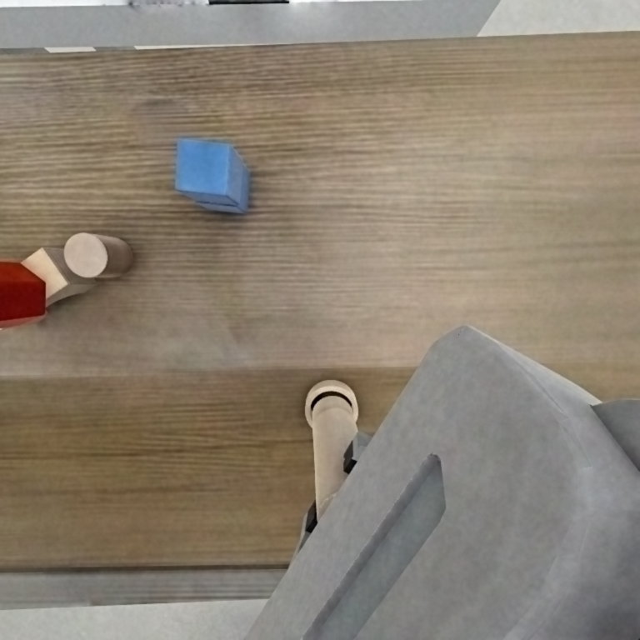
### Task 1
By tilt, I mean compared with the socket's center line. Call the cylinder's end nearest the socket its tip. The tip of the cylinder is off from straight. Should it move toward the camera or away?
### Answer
away
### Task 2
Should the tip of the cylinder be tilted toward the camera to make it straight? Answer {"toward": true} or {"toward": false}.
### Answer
{"toward": false}
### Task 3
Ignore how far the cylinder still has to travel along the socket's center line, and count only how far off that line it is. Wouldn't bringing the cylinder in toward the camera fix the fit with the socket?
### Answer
No
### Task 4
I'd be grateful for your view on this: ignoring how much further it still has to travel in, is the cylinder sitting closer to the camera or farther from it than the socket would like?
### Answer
closer
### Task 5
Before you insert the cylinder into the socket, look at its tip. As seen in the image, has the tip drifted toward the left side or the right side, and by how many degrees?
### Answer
The left side, 3 degrees
